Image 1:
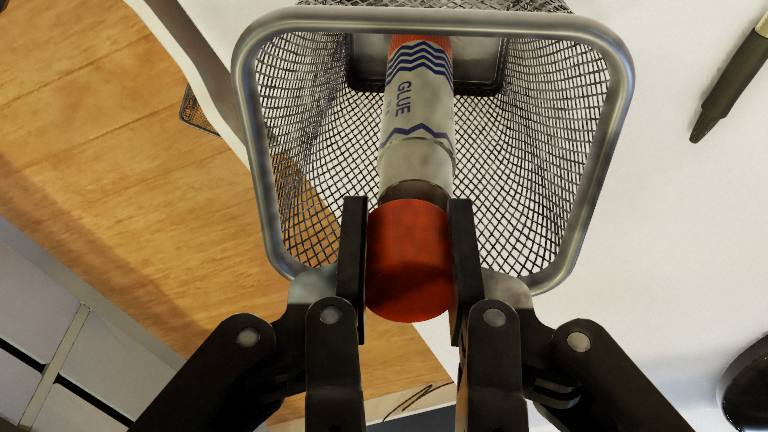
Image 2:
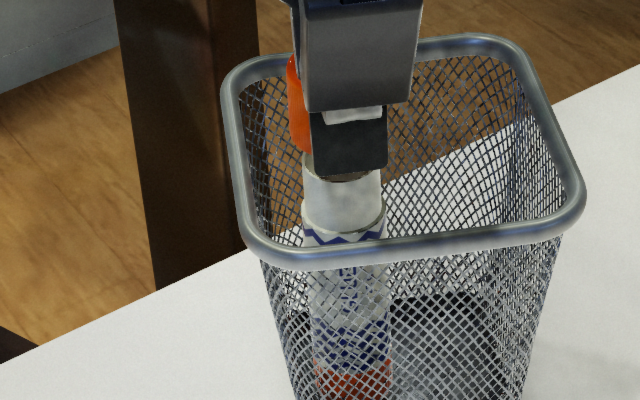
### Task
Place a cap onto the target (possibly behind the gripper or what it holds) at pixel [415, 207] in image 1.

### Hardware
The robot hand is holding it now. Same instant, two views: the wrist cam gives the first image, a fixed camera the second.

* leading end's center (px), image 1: [407, 231]
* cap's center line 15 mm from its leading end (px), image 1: [408, 269]
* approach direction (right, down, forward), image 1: [0.06, -0.70, 0.71]
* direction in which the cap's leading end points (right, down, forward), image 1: [0.01, -0.70, 0.71]
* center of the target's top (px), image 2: [340, 158]
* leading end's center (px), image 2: [335, 129]
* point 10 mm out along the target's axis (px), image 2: [338, 131]
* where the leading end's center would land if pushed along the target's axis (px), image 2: [336, 154]
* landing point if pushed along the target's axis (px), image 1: [408, 209]

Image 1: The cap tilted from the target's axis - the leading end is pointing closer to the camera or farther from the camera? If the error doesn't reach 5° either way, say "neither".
neither

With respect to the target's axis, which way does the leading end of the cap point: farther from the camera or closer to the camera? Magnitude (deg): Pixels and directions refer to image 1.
0°

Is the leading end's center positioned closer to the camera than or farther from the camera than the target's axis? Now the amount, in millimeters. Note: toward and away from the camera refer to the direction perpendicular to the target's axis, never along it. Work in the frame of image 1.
1 mm farther

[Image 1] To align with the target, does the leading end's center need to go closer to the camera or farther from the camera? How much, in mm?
1 mm closer

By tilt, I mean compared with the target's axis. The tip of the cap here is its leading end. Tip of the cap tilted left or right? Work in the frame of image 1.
Left

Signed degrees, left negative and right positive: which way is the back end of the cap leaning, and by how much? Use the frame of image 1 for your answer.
+3°
